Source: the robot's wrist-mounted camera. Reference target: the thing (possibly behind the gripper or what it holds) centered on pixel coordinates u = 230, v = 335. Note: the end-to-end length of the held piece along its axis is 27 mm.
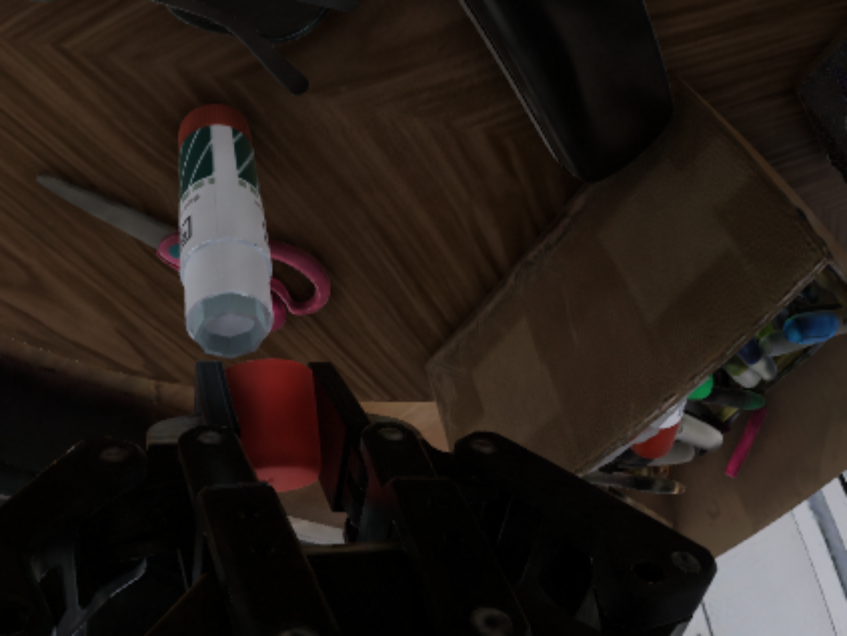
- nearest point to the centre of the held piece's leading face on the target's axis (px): (232, 367)
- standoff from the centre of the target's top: 10.9 mm
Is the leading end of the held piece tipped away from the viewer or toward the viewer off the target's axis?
toward
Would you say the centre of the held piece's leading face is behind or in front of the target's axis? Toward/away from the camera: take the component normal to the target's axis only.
behind
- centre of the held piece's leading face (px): (263, 381)
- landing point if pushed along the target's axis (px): (260, 349)
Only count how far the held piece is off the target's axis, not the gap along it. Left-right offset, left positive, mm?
-7.5 mm
